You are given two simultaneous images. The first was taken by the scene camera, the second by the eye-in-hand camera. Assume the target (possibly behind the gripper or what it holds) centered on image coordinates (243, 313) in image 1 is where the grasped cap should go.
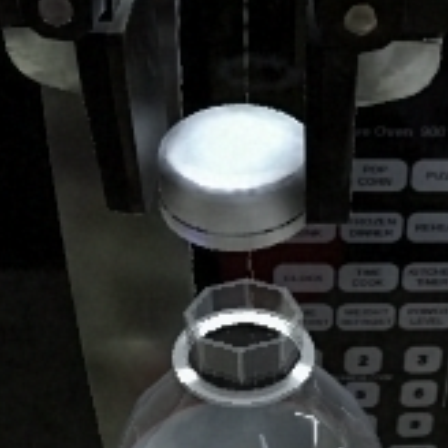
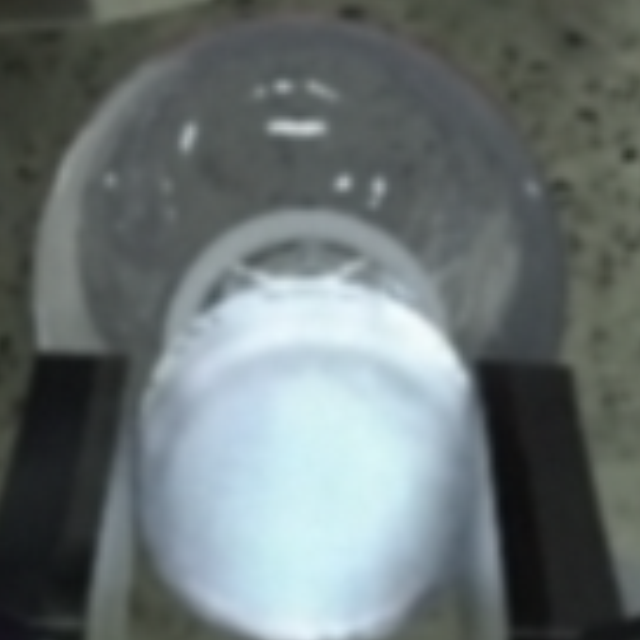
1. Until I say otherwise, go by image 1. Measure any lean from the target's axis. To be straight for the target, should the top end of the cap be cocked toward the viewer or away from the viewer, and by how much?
Away from the viewer, 8°
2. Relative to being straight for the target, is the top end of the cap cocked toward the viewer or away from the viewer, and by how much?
Toward the viewer, 8°
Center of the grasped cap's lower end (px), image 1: (238, 199)
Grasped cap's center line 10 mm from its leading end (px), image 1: (235, 153)
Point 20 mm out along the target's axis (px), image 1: (240, 225)
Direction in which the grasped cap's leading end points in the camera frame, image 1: [-0.05, 0.77, 0.63]
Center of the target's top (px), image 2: (309, 374)
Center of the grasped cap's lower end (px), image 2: (309, 443)
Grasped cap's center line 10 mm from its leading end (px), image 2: (308, 493)
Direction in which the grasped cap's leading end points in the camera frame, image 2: [-0.03, -0.45, 0.89]
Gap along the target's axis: 25.7 mm
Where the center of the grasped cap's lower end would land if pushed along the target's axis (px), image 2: (308, 376)
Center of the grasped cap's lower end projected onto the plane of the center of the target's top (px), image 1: (242, 313)
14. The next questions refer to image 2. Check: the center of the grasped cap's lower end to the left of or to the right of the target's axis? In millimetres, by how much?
0.2 mm left
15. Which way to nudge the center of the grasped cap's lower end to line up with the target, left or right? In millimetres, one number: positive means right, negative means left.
0.2
